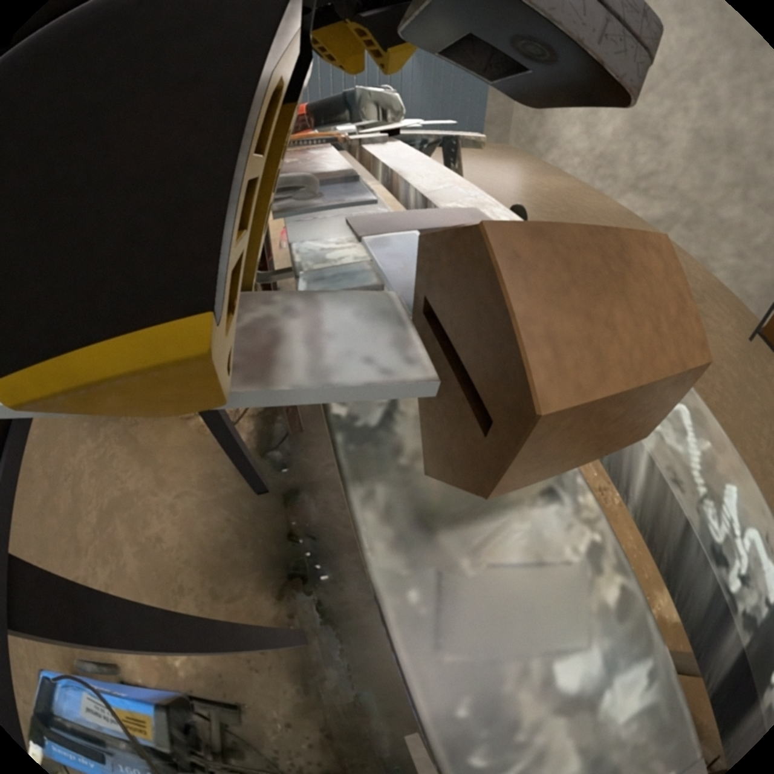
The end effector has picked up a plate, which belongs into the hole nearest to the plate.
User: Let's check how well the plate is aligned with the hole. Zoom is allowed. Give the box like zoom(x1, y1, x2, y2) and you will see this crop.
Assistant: zoom(230, 210, 590, 570)
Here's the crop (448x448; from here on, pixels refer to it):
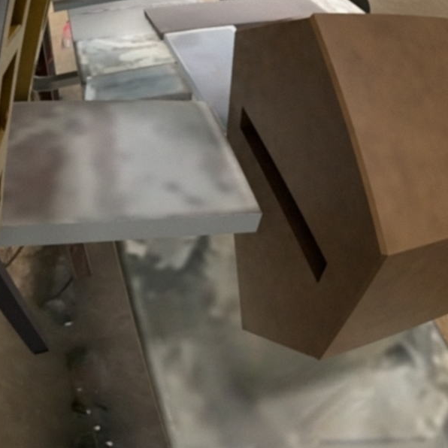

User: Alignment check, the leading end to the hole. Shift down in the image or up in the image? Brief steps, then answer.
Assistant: Leading end at (231, 156), hole at (276, 182)
Gap along the axis ≈ 4.7 mm
Pushed straight in, it lands at (251, 153)
Its miss has a component of 32.8 px up in the image
Scale that way ≈ 4.95 px/mm
Offset = 32.8 / 4.95 = 6.6 mm
Answer: down

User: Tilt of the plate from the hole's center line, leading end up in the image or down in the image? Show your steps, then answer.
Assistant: Leading end at (231, 156)
30 mm back along its center line: (87, 159)
If it were straight, that would be at (89, 181)
The difference has a component of 21.4 px up in the image
At about 4.99 px/mm, that's 21.4 / 4.99 = 4.3 mm
Its rear end leans asin(4.3 / 30) = 8° that way, so its leading end points down in the image
Answer: down

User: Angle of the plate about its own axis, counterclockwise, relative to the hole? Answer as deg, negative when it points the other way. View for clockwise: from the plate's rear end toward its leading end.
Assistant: +6

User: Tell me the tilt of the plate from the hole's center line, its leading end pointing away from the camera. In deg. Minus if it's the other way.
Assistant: +5

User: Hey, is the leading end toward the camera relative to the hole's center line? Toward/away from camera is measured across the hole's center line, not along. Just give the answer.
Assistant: no
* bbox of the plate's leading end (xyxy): [205, 101, 266, 232]
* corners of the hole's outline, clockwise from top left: (242, 105), (327, 263), (317, 284), (239, 127)
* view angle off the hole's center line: 69°
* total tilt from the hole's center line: 10°
